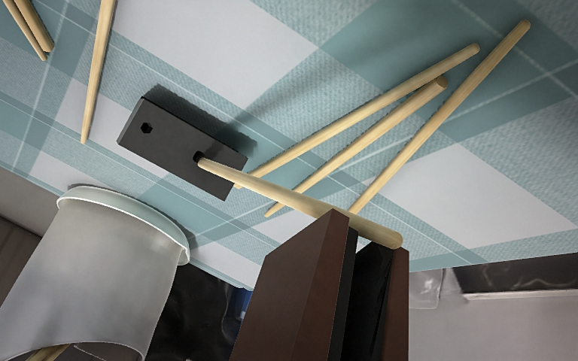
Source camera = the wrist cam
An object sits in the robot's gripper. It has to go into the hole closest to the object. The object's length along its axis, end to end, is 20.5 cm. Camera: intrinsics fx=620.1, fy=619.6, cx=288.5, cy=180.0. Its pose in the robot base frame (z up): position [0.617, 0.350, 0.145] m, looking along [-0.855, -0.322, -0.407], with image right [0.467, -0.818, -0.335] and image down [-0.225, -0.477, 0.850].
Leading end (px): x=203, y=163
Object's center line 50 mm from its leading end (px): x=224, y=171
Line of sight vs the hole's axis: 11°
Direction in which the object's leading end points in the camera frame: [-0.31, -0.10, 0.95]

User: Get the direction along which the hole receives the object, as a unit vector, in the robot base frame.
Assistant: [-0.92, 0.00, -0.39]

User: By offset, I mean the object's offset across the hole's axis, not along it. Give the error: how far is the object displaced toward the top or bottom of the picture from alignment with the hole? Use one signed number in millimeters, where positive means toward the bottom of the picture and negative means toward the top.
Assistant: +2.6 mm

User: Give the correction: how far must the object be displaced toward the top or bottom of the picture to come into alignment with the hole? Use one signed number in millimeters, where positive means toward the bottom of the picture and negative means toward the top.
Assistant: -2.6 mm

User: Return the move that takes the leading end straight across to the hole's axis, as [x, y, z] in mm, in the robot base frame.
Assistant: [0.6, 2.5, -1.4]

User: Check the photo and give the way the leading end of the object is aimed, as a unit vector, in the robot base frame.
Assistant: [-0.93, 0.00, -0.36]

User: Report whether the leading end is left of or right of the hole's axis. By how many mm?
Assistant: Right, 1.3 mm

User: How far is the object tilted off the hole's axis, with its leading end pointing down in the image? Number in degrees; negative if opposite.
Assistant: 2

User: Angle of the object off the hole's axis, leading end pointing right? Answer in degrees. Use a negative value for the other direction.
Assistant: -1

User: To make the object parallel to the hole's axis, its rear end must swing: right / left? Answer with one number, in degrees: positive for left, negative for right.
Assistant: 1
